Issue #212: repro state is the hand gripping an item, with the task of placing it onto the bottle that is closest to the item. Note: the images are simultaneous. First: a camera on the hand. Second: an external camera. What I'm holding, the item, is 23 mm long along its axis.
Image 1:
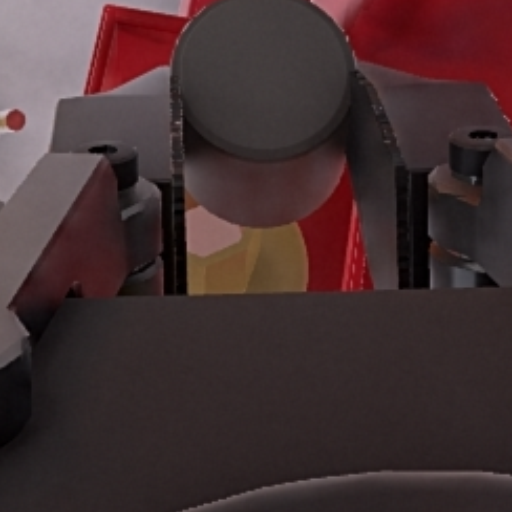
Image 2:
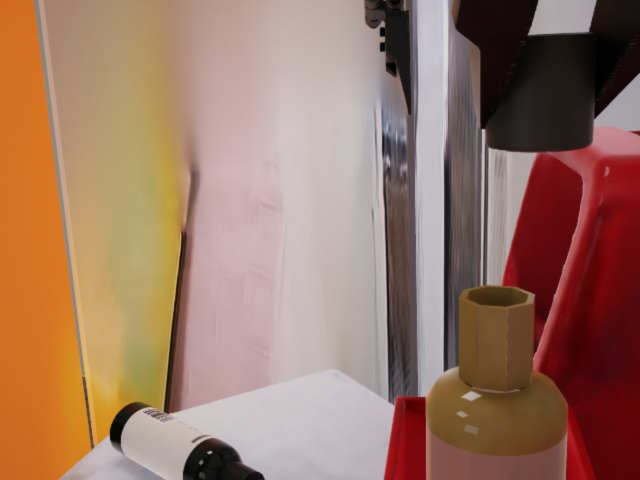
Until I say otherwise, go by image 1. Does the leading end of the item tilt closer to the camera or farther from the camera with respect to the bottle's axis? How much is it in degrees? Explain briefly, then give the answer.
Leading end at (259, 146)
20 mm back along its center line: (263, 80)
If it were straight, that would be at (263, 81)
The difference has a component of 0.7 px farther from the camera
At about 7.96 px/mm, that's 0.7 / 7.96 = 0.1 mm
Its top leans asin(0.1 / 20) = 0° that way
=> 0°
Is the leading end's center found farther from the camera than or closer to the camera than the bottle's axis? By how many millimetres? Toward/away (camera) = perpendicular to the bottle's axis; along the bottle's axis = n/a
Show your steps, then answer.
Image 1: leading end at (259, 146), bottle at (201, 207)
Image 2: leading end at (538, 146), bottle at (496, 296)
Let g be the gap along the axis, d the offset away from image 1's camera, and s the offset to the right in image 1
s ≈ 7.5 mm
In image 1 it looks 7.5 mm out along the axis: 0.34 g + 0.94 d - 0.04 s = 7.5
In image 2 it looks 32.1 mm out along the axis: 0.95 g + 0.31 d + 0.06 s = 32.1
Solving: g = 34.7 mm, d = -4.3 mm
=> 4.3 mm closer
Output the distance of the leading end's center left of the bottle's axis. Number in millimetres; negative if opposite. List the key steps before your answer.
Leading end at (259, 146), bottle at (201, 207)
Gap along the axis ≈ 34.7 mm
Pushed straight on, it lands at (252, 239)
Its miss has a component of 52.7 px right
Scale that way ≈ 7.02 px/mm
Offset = 52.7 / 7.02 = 7.5 mm
=> -7.5
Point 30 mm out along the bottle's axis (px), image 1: (201, 125)
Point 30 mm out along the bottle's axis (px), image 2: (498, 166)
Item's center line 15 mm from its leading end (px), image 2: (539, 74)
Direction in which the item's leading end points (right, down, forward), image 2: [0.05, 0.97, 0.24]
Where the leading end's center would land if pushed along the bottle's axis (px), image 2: (534, 301)
